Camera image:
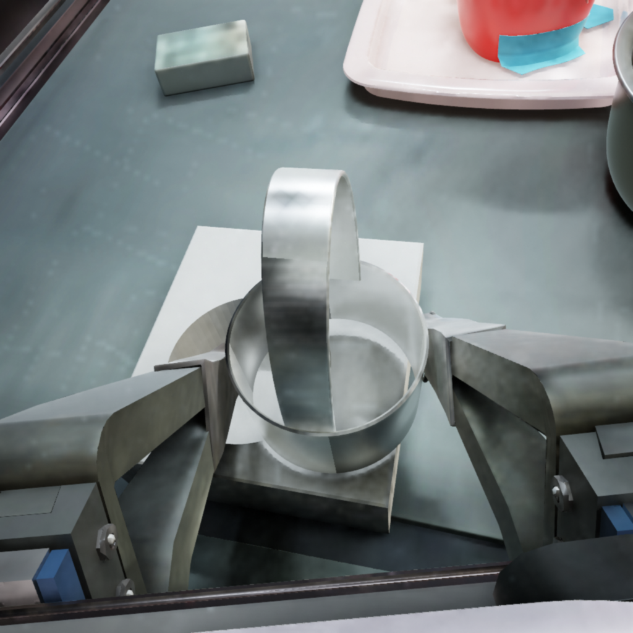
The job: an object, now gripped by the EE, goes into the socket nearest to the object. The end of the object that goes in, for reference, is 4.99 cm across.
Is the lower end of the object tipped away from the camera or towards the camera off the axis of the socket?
Away

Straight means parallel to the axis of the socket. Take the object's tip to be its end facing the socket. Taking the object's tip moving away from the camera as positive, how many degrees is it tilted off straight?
4°

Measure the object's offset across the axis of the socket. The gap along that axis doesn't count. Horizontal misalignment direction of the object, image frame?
right

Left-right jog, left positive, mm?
22.7 mm

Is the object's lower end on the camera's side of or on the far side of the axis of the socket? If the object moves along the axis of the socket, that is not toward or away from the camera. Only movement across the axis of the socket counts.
Camera's side
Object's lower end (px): (333, 388)
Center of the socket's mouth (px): (247, 364)
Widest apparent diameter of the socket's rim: 170 px
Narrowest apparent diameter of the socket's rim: 141 px
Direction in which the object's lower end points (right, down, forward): [0.09, 0.51, 0.85]
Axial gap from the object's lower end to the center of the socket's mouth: 3.5 mm
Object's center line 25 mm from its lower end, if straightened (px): (324, 344)
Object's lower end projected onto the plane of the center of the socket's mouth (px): (334, 394)
